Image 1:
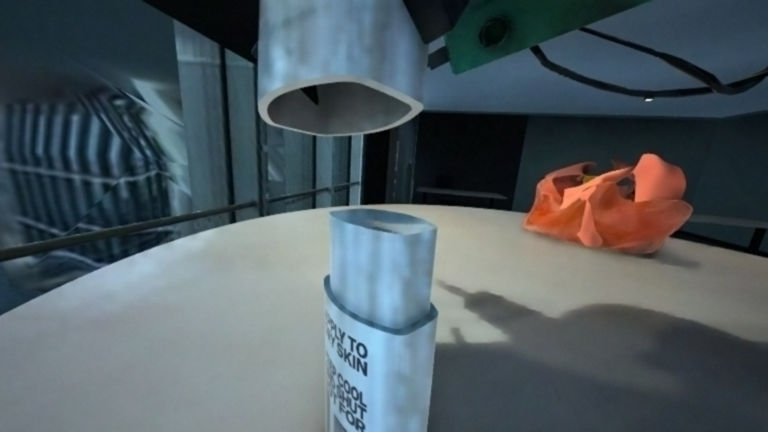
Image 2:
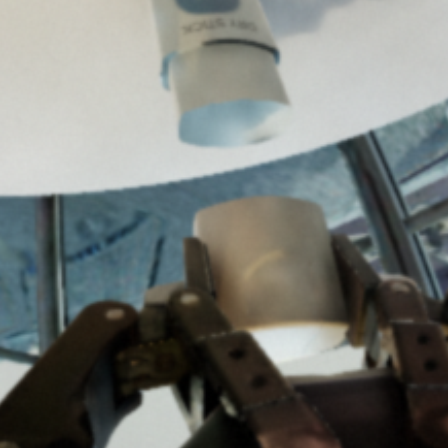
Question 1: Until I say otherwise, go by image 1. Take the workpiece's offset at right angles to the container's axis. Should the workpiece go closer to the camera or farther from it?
Farther
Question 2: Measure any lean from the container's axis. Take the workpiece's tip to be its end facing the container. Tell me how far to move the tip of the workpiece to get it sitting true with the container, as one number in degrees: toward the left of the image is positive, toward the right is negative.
-2°
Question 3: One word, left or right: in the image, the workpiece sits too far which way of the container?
left
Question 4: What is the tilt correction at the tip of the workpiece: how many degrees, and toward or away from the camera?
7° away from the camera
